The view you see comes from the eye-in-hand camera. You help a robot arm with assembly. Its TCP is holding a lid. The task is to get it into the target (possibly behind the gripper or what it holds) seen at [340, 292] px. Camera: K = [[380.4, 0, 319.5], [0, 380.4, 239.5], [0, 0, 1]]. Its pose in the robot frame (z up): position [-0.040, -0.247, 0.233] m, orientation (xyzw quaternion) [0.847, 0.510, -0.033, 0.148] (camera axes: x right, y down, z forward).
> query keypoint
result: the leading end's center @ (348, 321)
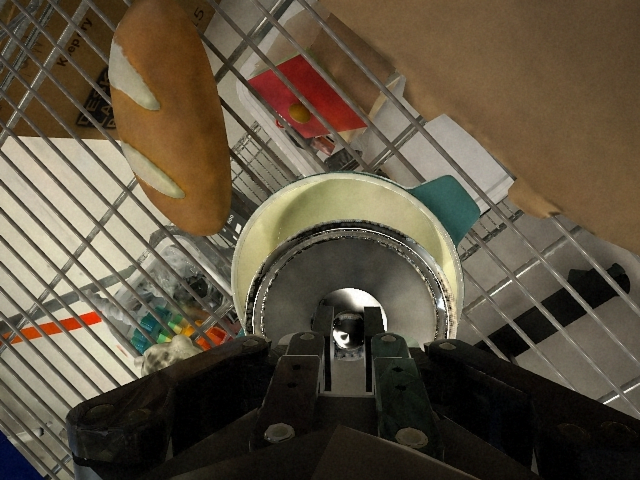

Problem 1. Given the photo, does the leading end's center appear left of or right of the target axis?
right
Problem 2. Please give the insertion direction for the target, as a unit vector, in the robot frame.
[0.00, 0.00, -1.00]
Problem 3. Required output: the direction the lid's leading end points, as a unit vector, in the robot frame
[-0.02, -0.16, -0.99]
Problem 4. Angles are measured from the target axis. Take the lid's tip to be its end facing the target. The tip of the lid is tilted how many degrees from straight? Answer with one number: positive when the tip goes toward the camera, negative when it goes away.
-6°
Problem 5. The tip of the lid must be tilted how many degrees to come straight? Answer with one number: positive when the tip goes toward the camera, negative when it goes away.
+6°
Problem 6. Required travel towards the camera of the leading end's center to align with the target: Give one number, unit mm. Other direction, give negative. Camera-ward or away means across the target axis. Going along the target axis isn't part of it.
3.3
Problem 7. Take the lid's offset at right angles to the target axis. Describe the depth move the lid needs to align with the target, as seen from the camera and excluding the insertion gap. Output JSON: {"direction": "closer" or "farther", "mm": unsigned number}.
{"direction": "closer", "mm": 3.3}
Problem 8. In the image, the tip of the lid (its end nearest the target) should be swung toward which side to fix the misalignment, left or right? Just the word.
right
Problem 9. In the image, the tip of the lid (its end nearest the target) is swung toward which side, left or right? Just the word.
left
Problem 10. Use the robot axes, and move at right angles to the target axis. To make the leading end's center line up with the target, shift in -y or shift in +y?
-y
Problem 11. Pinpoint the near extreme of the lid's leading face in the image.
(379, 237)
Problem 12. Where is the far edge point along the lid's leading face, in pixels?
(319, 399)
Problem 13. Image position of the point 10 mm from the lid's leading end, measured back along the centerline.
(348, 330)
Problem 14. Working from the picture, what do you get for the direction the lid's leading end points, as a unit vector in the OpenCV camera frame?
[0.06, -0.16, 0.98]
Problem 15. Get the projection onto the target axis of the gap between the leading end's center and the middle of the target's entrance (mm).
22.4
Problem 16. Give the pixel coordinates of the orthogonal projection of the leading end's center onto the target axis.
(332, 308)
